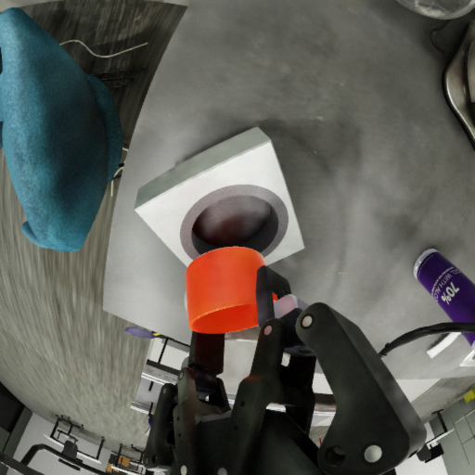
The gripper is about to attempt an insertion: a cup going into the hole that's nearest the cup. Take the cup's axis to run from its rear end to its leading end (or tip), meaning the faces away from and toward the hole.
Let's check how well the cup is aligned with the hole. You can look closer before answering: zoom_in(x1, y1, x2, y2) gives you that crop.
zoom_in(80, 100, 310, 330)
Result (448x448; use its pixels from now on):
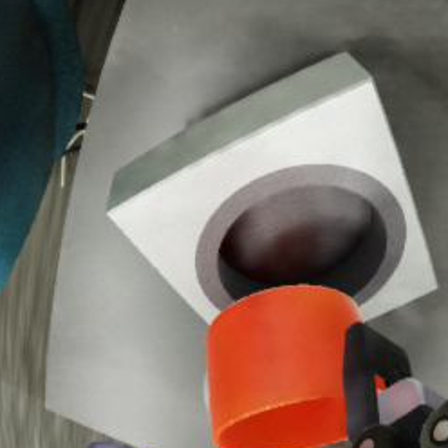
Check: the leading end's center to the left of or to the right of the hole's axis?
Left
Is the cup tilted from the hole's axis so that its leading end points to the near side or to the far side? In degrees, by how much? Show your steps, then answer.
If it were straight, the cup would be seen about 51° from end-on
It's seen about 61° from end-on
Its rear end leans 61 - 51 = 10° to the far side, so its leading end points to the near side
Answer: 10 degrees to the near side
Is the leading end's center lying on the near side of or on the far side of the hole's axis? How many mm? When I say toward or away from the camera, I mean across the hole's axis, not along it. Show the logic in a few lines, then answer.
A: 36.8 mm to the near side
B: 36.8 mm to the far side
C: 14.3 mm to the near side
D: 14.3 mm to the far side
Leading end at (282, 326), hole at (304, 258)
Gap along the axis ≈ 12.7 mm
Pushed straight in, it lands at (276, 298)
Its miss has a component of 30.4 px to the far side
Scale that way ≈ 2.12 px/mm
Offset = 30.4 / 2.12 = 14.3 mm
Answer: D
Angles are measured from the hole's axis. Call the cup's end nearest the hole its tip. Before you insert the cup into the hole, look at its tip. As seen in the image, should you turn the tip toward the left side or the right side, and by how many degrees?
The left side, 2 degrees
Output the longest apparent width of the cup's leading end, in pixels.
153
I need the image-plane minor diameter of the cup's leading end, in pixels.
74
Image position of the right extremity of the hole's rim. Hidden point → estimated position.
(387, 236)
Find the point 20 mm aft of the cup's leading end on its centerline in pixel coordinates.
(294, 382)
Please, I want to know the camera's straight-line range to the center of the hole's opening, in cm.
14.8 cm
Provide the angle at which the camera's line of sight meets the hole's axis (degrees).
44
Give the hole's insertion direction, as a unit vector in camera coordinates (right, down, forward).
[-0.22, -0.67, 0.71]
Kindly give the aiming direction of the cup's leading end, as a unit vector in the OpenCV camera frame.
[-0.20, -0.79, 0.58]
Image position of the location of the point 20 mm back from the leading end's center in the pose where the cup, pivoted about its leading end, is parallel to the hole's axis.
(295, 376)
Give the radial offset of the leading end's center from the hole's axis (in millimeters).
19.2
